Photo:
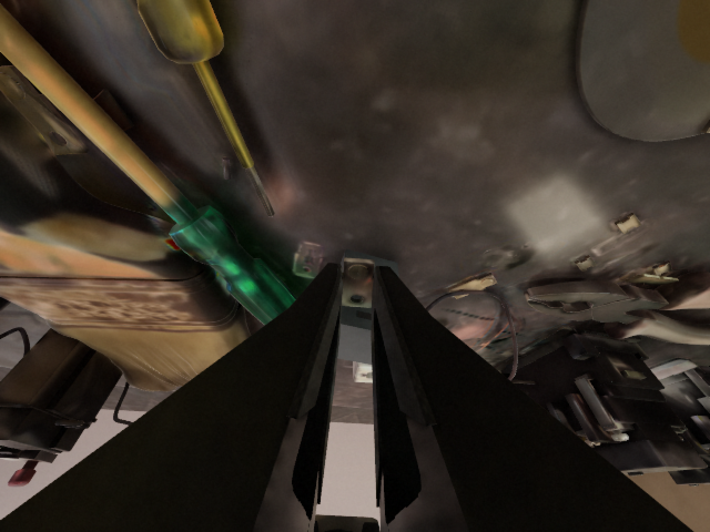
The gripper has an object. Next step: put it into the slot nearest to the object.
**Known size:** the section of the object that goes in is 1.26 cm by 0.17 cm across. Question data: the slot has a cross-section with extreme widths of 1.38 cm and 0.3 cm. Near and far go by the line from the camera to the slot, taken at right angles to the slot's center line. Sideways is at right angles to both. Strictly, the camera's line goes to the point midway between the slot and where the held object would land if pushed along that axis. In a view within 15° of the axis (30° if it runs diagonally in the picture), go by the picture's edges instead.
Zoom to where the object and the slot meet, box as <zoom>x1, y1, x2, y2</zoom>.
<zoom>250, 230, 400, 380</zoom>
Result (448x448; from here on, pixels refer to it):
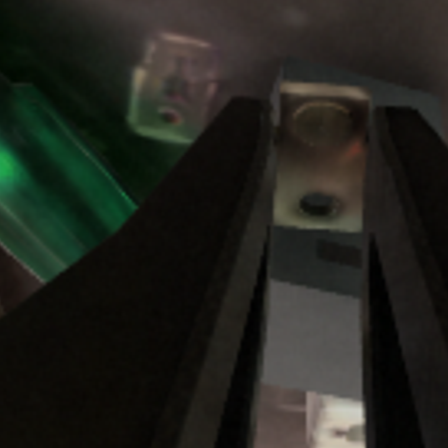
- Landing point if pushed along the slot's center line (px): (303, 247)
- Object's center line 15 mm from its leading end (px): (321, 152)
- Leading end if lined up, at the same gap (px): (383, 238)
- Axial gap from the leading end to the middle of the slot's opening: 6 mm

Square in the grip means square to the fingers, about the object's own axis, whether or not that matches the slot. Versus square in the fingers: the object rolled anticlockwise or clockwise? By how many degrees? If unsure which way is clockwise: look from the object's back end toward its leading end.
2 degrees clockwise
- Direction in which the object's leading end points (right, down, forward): [-0.04, 0.69, 0.72]

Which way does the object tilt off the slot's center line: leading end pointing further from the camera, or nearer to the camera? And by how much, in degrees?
8 degrees further

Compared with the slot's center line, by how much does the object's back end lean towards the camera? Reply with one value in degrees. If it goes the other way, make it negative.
8
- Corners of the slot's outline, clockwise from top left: (323, 241), (413, 261), (413, 279), (322, 258)
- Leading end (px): (316, 224)
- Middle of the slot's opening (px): (368, 260)

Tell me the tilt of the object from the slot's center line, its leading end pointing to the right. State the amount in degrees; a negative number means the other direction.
13
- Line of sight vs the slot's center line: 39 degrees
